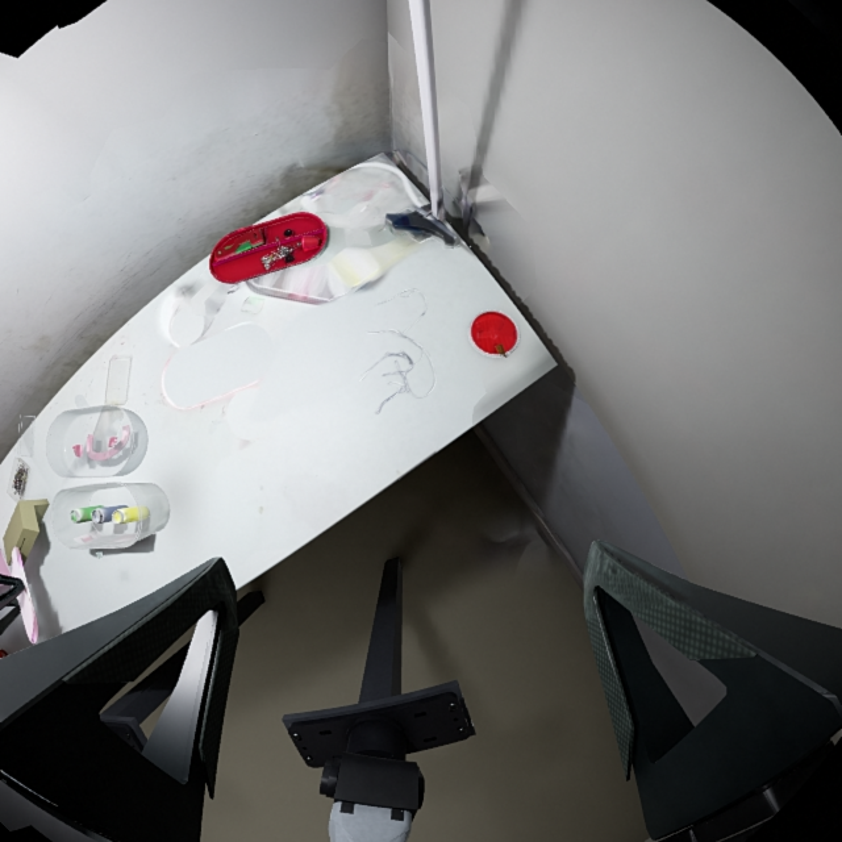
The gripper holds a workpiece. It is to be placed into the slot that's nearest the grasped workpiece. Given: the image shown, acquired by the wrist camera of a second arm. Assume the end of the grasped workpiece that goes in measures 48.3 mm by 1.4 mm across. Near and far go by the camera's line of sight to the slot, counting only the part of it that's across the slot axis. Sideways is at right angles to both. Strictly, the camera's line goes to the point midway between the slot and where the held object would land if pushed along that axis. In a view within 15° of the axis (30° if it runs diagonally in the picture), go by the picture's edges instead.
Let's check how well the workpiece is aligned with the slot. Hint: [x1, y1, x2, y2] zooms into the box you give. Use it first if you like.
[0, 530, 170, 700]
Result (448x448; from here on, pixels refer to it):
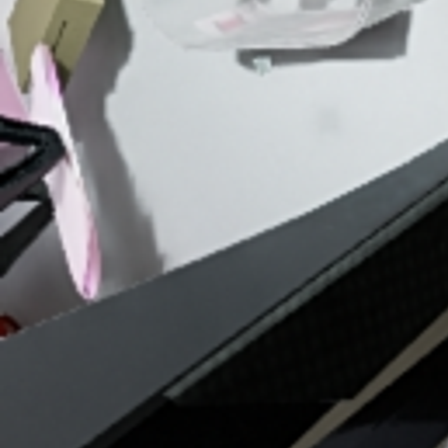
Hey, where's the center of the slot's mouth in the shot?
(52, 52)
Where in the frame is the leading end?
(34, 54)
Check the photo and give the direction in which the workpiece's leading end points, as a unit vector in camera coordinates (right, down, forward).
[-0.71, -0.58, 0.40]
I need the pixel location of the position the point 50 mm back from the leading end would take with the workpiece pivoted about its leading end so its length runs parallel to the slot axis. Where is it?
(52, 138)
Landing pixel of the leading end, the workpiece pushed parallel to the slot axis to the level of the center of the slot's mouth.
(33, 50)
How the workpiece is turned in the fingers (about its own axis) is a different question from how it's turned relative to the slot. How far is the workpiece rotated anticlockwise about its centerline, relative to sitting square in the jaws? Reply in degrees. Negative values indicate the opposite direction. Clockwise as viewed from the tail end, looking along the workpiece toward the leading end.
-9
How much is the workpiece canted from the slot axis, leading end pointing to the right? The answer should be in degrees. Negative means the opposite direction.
0
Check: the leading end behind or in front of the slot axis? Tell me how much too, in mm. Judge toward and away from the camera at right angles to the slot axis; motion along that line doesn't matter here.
Unclear from this view: somewhere between 6.0 mm in front and 6.0 mm behind. I'd look again from closer, or from another side.
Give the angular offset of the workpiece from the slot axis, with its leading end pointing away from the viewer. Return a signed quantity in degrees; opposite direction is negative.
-1
